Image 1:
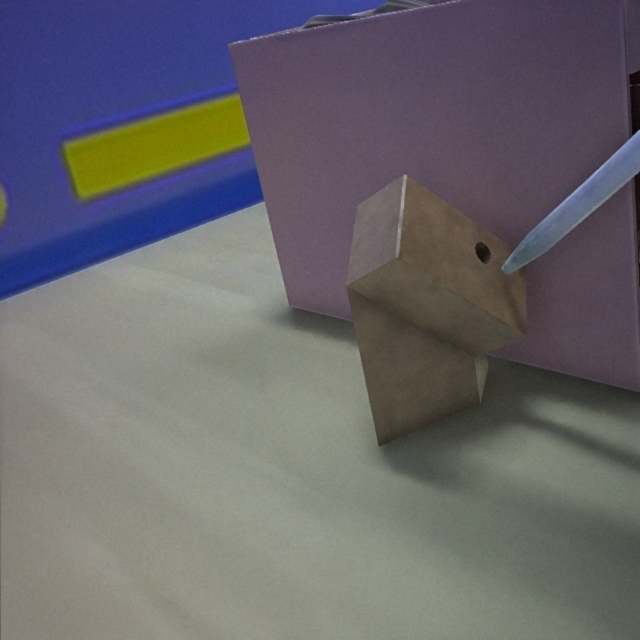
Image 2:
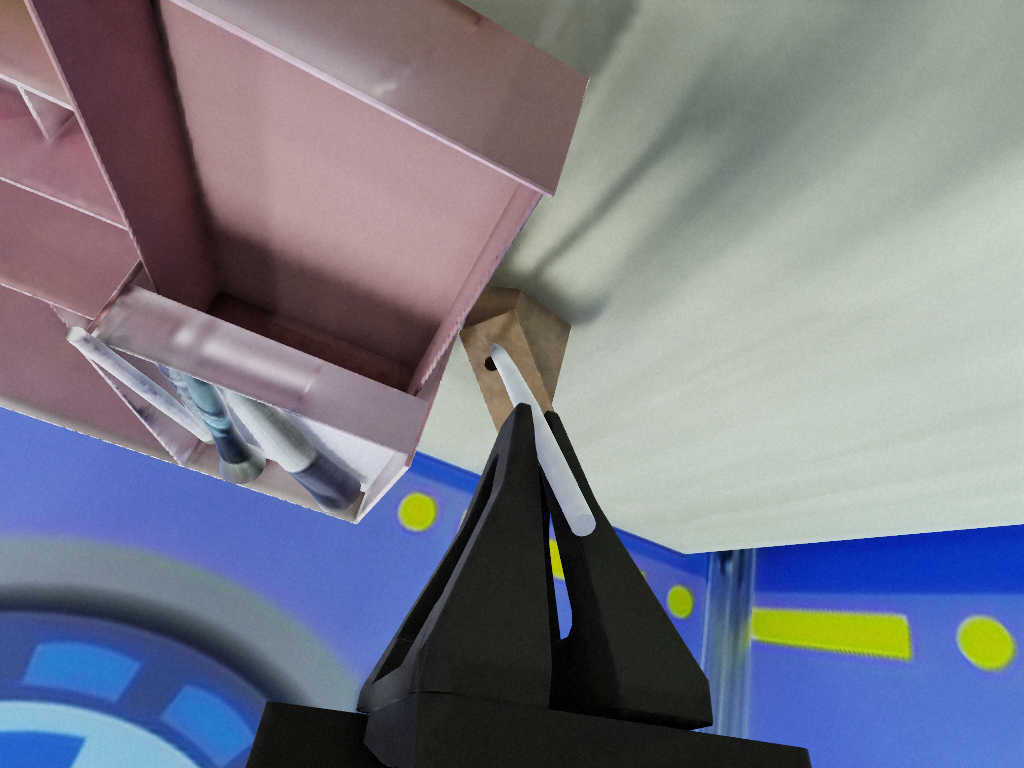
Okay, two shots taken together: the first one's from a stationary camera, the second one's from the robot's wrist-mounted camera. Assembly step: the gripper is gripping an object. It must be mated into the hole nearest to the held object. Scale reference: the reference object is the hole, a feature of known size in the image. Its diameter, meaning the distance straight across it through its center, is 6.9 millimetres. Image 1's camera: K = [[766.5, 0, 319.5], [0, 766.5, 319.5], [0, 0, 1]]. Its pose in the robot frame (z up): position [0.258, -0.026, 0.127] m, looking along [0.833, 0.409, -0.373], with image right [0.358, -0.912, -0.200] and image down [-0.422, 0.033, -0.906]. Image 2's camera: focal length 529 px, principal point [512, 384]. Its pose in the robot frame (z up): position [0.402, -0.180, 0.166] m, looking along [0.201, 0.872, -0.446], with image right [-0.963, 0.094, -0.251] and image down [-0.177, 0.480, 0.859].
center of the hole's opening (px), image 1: [483, 253]
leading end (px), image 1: [506, 269]
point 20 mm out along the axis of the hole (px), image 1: [542, 223]
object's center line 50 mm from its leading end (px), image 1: [628, 159]
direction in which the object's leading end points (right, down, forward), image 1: [-0.34, 0.44, 0.83]
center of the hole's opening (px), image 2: [491, 363]
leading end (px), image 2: [494, 346]
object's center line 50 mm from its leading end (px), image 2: [511, 380]
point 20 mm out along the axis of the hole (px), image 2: [491, 361]
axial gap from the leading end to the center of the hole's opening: 2.9 mm
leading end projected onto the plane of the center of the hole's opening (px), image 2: [494, 347]
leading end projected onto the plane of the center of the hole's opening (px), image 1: [498, 273]
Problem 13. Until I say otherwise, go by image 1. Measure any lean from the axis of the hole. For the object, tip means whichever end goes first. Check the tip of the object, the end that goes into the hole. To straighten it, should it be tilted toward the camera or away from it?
Toward the camera
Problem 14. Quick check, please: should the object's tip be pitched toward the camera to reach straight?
Yes
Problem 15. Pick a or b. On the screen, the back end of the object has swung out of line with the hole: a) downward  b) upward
b
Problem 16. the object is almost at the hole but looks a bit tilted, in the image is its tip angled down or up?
its tip is angled down.
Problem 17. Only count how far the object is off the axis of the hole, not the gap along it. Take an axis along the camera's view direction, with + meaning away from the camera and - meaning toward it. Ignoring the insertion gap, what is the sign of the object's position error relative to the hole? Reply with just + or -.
+
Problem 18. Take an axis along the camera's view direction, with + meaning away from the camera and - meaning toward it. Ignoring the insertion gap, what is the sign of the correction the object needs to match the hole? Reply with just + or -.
-
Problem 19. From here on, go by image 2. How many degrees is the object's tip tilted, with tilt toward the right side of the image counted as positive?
-7°
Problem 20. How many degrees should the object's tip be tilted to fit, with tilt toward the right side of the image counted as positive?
7°
